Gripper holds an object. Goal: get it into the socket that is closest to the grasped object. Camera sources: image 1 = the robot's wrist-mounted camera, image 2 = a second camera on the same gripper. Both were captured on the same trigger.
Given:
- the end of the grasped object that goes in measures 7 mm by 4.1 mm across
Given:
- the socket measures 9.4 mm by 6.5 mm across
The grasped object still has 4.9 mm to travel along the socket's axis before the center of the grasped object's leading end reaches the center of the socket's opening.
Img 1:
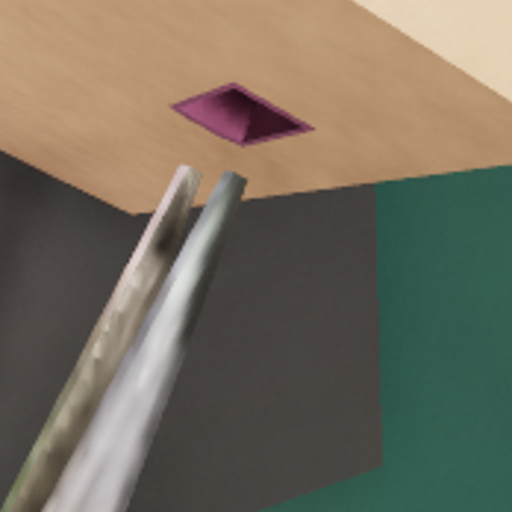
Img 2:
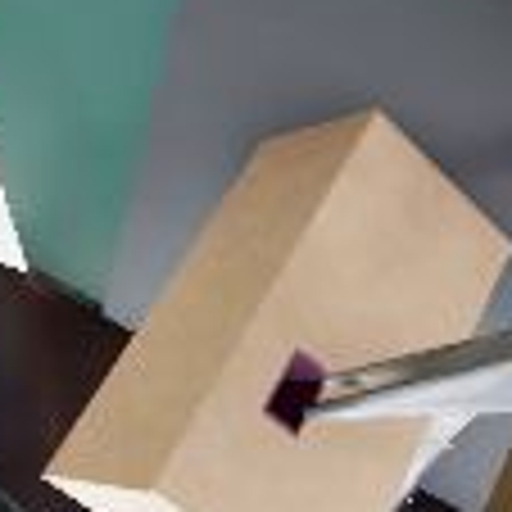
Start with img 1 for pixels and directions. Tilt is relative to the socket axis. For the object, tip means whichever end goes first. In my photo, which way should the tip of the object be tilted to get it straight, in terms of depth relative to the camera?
Away from the camera
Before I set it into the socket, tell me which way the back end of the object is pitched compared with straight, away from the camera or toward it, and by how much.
Away from the camera by 6°
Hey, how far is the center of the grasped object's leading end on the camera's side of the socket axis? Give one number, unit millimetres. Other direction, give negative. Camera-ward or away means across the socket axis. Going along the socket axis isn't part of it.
1
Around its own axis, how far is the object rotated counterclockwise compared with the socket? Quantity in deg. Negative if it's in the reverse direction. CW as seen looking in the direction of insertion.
-11
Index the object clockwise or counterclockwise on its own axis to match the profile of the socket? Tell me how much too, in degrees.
11° counterclockwise
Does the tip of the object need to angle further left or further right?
Further left
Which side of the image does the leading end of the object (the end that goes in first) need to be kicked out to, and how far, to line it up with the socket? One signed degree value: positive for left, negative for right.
3°
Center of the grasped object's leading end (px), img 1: (213, 171)
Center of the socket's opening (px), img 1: (237, 117)
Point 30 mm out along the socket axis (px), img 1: (96, 480)
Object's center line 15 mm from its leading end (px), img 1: (134, 348)
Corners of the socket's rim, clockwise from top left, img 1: (176, 108), (234, 88), (303, 127), (239, 143)
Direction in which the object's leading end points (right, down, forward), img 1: [0.41, -0.91, 0.02]
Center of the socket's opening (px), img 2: (297, 392)
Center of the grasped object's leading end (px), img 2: (316, 396)
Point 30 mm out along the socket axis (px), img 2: (427, 395)
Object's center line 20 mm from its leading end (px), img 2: (410, 383)
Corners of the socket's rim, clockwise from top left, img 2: (297, 353), (326, 377), (296, 432), (266, 408)
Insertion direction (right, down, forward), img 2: [-0.66, 0.19, 0.73]
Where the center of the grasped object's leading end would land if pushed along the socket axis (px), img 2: (297, 396)
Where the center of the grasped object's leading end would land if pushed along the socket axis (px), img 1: (235, 114)
